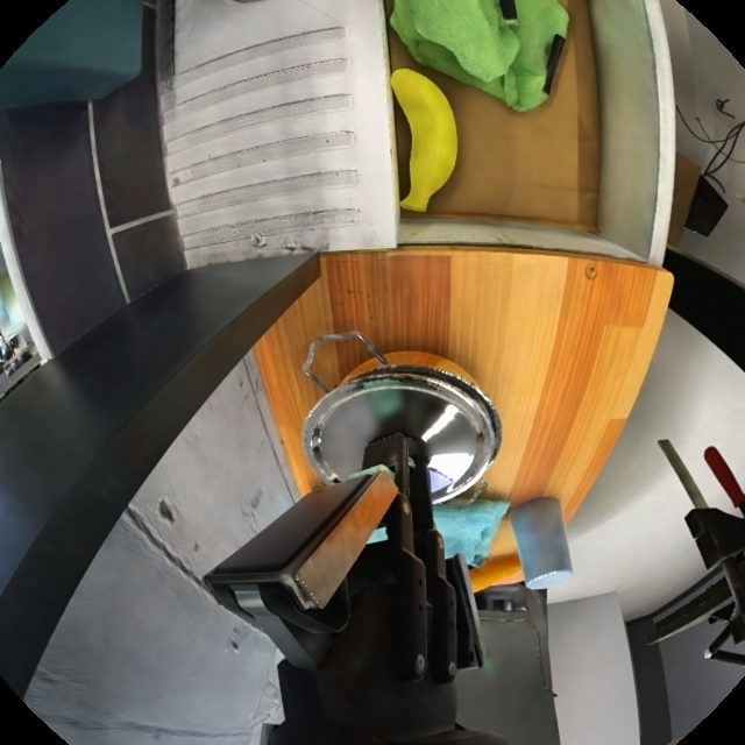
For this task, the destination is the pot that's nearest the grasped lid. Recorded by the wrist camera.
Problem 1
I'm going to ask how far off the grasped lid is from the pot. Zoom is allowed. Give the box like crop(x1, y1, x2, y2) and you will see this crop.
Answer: crop(210, 180, 630, 600)
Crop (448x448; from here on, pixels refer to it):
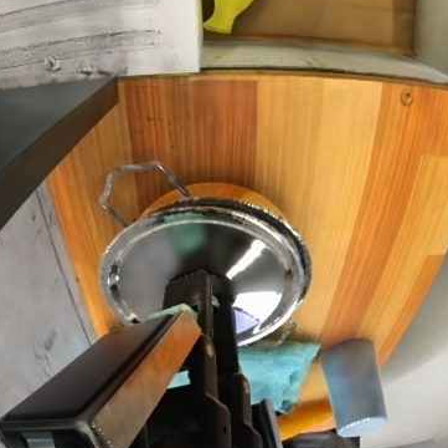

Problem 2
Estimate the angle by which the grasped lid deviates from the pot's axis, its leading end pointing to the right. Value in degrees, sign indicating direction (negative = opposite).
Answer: -1

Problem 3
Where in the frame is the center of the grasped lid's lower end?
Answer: (200, 289)

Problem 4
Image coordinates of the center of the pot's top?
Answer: (211, 284)

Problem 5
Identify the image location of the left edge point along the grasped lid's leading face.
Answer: (114, 284)

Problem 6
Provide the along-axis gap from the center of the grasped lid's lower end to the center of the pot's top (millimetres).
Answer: 3.6

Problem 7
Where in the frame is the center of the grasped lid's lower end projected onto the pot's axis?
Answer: (211, 289)

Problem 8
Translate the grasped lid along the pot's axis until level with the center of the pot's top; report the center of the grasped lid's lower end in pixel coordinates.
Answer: (201, 284)
